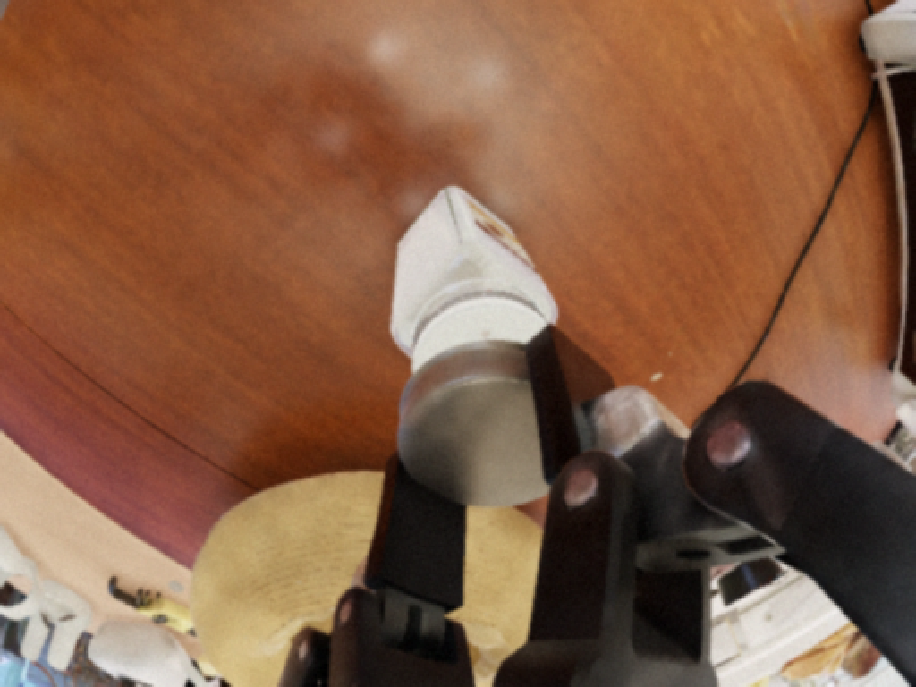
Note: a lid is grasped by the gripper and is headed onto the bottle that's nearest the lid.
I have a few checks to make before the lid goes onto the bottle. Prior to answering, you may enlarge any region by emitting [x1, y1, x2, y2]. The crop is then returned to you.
[350, 220, 650, 520]
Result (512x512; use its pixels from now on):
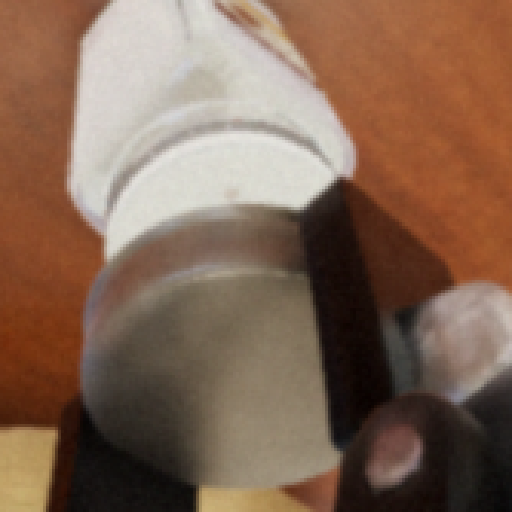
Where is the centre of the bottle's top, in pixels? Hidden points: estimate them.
[234, 259]
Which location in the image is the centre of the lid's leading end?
[243, 334]
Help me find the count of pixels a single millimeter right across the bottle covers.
6.5
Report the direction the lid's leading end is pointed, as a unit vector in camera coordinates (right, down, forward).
[0.03, -0.55, 0.84]
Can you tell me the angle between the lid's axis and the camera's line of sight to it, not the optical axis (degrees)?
43 deg
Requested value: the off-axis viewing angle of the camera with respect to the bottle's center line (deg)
37 deg
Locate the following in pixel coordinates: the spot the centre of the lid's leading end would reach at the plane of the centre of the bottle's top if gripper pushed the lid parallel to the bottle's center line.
[228, 269]
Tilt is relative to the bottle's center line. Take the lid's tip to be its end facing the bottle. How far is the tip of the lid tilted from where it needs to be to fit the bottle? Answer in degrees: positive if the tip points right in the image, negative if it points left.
+7°
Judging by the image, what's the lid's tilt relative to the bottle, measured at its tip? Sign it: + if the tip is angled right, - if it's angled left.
7°
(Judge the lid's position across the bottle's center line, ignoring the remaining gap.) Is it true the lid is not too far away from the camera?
No
